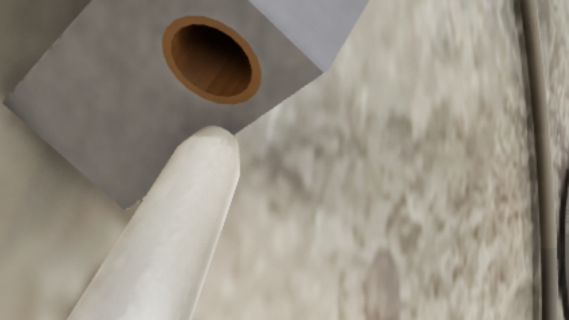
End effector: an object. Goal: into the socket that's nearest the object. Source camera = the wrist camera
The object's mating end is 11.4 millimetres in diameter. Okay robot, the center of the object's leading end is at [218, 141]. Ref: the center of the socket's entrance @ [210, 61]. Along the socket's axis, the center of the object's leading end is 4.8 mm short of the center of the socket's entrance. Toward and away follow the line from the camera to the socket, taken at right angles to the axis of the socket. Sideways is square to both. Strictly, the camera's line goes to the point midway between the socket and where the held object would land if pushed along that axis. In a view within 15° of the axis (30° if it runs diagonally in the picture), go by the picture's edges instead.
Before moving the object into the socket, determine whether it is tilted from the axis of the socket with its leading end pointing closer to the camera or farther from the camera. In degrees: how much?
Farther, 9°
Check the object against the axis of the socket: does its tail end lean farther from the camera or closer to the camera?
Closer
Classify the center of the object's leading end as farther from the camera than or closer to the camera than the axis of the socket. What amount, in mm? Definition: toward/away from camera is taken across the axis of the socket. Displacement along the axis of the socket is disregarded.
Farther, 7 mm
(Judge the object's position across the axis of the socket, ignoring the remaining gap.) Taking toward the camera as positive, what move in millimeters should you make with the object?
7 mm
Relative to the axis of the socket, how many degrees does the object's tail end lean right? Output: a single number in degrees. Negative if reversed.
+5
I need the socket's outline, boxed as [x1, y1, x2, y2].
[171, 24, 251, 96]
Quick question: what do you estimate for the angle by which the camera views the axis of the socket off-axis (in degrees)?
47°
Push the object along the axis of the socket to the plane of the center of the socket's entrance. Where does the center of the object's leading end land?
[233, 119]
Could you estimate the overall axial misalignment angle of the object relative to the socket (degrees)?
10°
